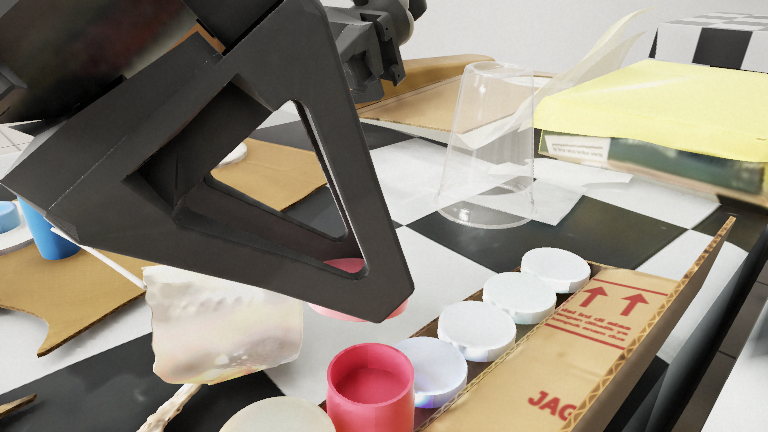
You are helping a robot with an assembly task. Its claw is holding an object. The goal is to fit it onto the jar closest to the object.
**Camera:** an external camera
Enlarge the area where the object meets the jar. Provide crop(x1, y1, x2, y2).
crop(220, 172, 480, 432)
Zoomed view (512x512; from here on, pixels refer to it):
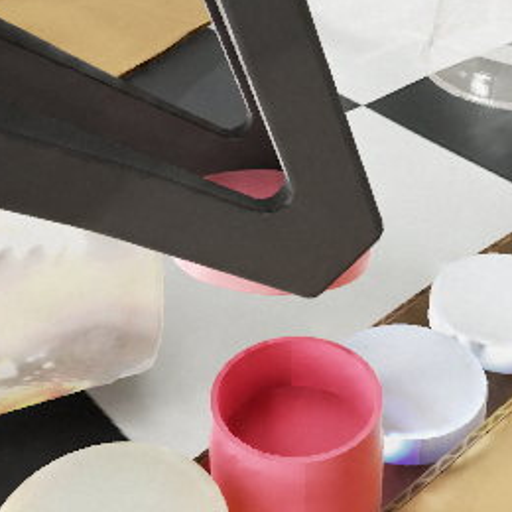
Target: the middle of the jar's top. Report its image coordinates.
(296, 394)
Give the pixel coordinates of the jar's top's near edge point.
(298, 463)
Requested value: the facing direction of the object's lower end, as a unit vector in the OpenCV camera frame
[-0.07, 0.98, 0.21]
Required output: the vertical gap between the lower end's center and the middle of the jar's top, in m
0.0131
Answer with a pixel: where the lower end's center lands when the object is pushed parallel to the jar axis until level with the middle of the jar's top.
(272, 320)
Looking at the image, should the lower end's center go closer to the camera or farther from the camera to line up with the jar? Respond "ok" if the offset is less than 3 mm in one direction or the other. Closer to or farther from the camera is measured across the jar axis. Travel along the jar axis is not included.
closer
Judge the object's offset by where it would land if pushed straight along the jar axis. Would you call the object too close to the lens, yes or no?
No
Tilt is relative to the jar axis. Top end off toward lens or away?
away
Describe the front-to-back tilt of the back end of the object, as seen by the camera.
Leaning away from the camera
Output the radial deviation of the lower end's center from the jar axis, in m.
0.0165
